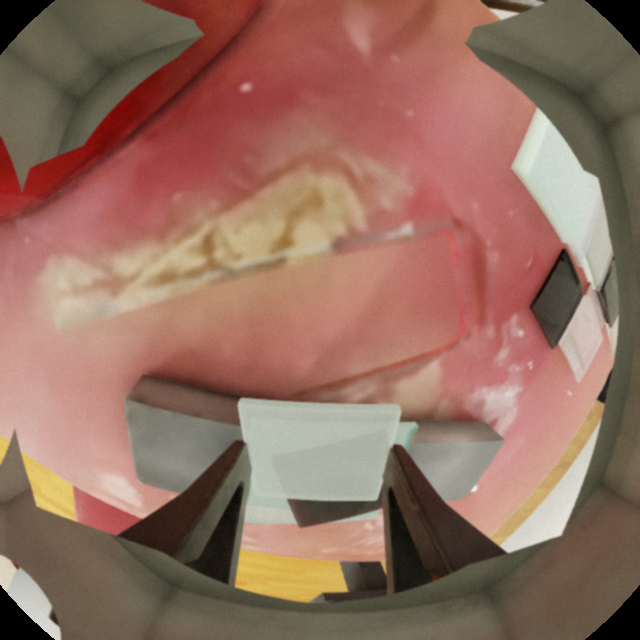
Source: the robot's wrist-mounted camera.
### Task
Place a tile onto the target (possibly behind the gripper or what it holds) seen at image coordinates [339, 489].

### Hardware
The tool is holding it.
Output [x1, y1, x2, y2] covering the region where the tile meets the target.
[140, 240, 530, 630]
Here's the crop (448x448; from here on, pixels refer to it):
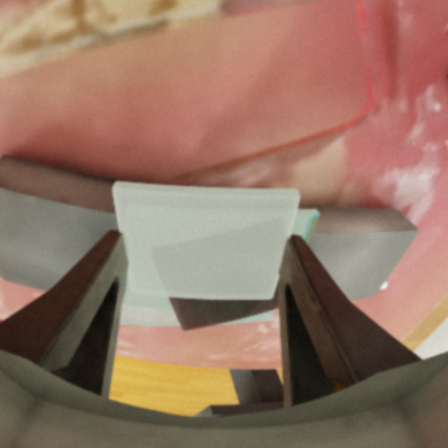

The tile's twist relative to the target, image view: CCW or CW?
CW

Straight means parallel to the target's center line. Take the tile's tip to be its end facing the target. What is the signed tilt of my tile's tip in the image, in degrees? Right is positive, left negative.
13.2°

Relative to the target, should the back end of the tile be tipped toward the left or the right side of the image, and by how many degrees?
Toward the right side, 13.2 degrees

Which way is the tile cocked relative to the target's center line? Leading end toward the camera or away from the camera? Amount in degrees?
toward, 2.7°

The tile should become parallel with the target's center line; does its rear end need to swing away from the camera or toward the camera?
toward

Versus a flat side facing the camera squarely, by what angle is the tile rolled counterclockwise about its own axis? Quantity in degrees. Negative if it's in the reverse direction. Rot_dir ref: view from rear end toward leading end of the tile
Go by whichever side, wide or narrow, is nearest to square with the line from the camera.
0.6

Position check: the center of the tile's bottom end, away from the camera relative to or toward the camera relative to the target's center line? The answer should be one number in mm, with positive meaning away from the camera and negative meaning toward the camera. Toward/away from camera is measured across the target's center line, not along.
-33.1

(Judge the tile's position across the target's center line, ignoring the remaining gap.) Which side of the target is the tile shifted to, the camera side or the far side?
The camera side, 33.1 mm.

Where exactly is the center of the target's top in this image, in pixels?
(228, 286)

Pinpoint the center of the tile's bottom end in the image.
(204, 249)

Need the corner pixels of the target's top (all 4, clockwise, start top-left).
(150, 253), (286, 220), (287, 306), (182, 333)

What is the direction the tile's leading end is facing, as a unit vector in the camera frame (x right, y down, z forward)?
[0.03, -0.36, 0.93]

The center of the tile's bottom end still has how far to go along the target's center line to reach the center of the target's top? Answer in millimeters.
8.2 mm

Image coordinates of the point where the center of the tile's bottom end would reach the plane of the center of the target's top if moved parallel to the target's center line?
(199, 233)

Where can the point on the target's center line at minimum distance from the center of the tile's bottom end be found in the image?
(233, 301)

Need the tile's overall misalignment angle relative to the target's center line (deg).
13.5°
